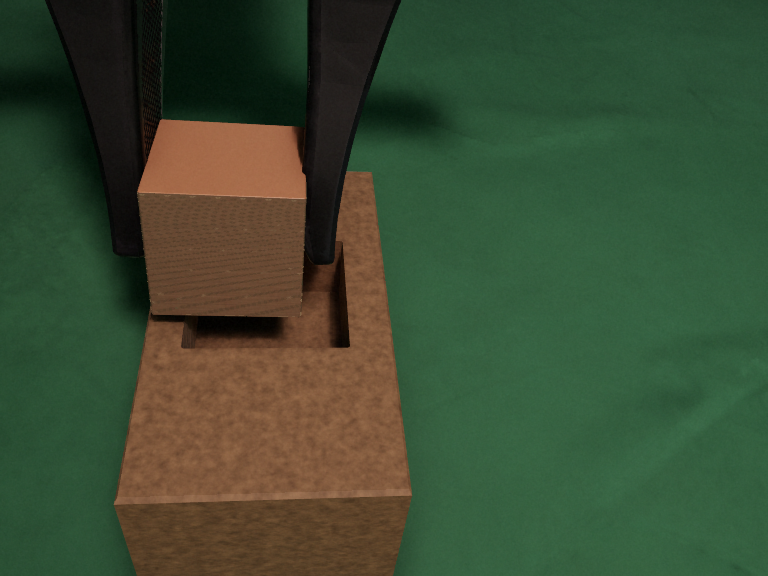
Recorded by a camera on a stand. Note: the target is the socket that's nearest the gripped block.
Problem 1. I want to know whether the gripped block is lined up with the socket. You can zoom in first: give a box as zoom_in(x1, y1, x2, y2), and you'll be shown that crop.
zoom_in(50, 0, 490, 440)
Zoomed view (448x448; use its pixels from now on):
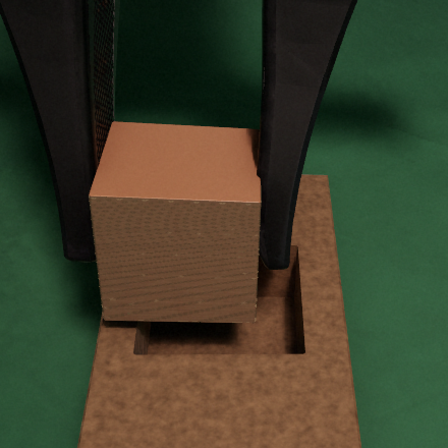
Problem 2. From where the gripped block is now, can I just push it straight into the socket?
No. Tilt the gripped block's rear end 6° to the near side, pivoting on its bottom. Move the gripped block 8 mm right and 3 mm to the near side. Then slide it straight in.
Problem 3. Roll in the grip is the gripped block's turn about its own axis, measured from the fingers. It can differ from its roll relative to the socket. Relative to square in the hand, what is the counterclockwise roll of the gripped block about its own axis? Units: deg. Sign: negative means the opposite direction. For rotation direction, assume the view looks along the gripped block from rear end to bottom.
+1
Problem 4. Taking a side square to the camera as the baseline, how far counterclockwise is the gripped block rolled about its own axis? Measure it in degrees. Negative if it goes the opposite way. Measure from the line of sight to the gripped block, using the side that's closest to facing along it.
-5
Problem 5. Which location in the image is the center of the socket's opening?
(222, 295)
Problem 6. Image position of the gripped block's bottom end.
(185, 278)
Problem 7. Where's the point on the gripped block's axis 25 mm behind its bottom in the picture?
(182, 179)
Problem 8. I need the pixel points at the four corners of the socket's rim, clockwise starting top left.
(148, 243), (297, 245), (305, 354), (132, 354)
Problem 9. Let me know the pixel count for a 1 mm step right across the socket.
4.6
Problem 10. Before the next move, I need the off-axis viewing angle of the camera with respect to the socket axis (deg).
45°
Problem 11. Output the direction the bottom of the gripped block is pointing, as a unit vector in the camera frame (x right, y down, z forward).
[-0.10, 0.78, 0.62]
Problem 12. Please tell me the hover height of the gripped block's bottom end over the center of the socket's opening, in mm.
3 mm
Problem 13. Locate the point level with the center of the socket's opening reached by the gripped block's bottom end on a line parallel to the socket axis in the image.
(186, 288)
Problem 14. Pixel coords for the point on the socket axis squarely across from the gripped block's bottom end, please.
(222, 285)
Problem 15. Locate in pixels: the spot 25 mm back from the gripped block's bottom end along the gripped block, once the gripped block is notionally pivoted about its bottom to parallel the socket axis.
(179, 187)
